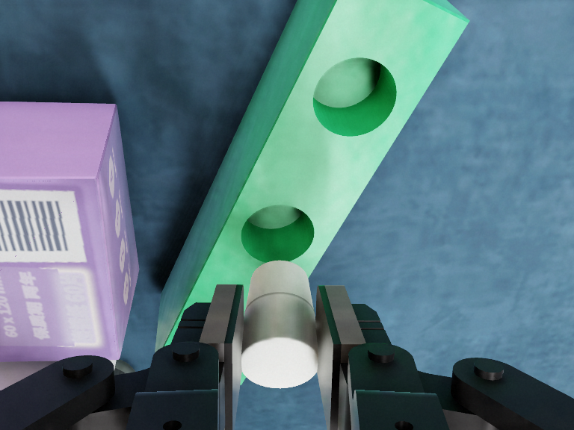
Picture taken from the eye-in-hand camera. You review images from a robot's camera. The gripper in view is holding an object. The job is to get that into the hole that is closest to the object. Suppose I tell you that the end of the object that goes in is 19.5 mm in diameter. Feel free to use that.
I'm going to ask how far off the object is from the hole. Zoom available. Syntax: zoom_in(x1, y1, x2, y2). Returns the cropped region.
zoom_in(130, 140, 420, 430)
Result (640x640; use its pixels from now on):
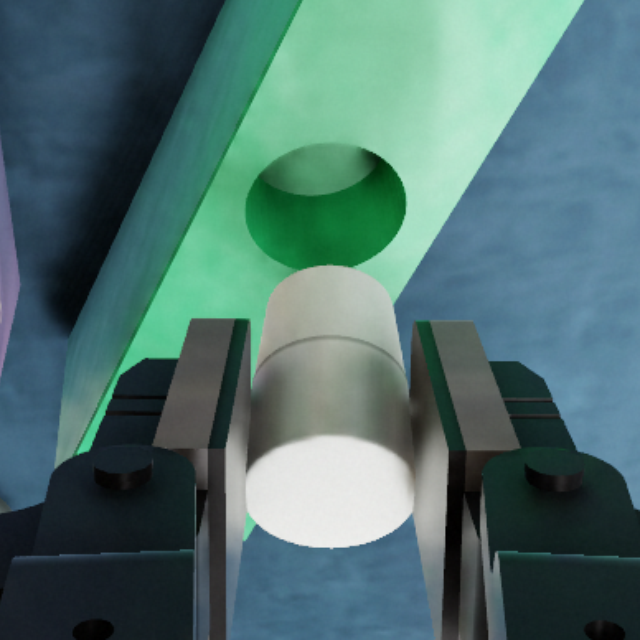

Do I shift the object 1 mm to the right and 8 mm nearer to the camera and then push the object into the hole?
Not yet. Tilt the object's back end 5° to the right and 2° nearer to the camera, pivoting on its leading end. Then make that move, and push it straight in.

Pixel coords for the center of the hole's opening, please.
(326, 209)

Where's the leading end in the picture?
(329, 310)

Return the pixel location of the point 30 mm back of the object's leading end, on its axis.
(330, 496)

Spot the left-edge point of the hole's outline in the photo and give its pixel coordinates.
(245, 221)

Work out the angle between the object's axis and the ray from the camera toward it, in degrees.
45°

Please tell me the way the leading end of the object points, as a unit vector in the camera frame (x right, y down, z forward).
[-0.01, -0.62, 0.79]

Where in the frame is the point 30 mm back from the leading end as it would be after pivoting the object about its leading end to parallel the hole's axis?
(353, 486)

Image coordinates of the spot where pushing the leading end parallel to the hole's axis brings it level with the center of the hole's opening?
(322, 256)
